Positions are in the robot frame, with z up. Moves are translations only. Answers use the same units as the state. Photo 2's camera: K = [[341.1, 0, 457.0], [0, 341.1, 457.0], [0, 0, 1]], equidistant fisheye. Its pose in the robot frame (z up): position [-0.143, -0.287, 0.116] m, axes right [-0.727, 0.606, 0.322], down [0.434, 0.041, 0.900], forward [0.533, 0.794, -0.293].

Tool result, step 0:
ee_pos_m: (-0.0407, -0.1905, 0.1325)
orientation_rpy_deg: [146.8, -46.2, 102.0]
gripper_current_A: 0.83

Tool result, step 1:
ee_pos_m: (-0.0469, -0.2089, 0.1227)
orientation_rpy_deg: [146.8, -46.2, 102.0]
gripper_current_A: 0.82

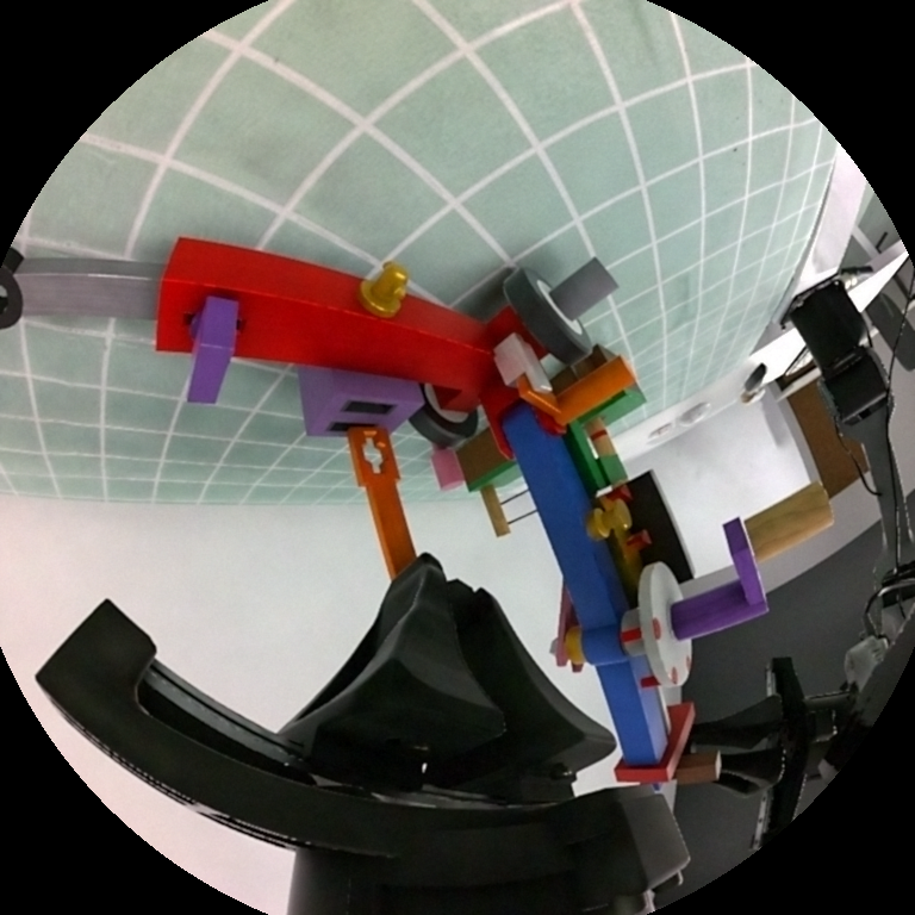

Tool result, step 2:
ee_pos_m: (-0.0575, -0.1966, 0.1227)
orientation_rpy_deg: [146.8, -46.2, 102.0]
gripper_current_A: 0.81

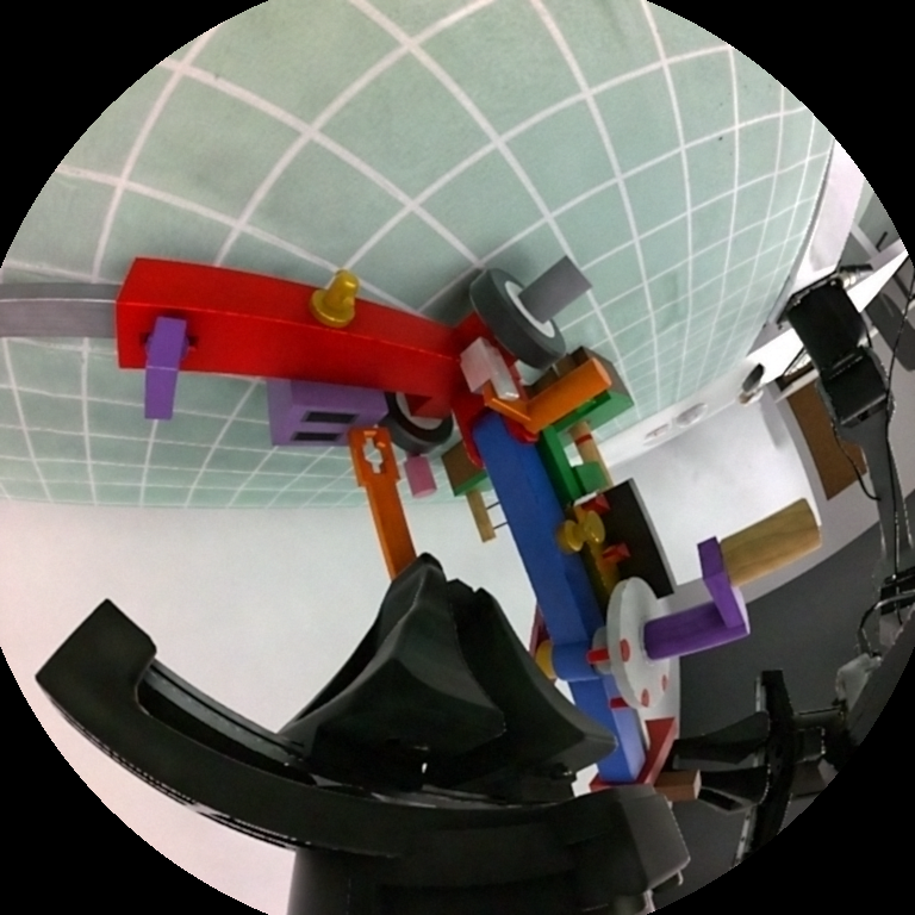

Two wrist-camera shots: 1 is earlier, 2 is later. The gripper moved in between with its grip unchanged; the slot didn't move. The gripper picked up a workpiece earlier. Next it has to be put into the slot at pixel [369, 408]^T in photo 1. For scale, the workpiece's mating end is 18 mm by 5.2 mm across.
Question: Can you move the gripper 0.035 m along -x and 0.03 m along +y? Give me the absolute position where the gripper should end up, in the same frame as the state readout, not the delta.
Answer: (-0.0925, -0.1666, 0.1227)
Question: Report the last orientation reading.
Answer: [146.8, -46.2, 102.0]
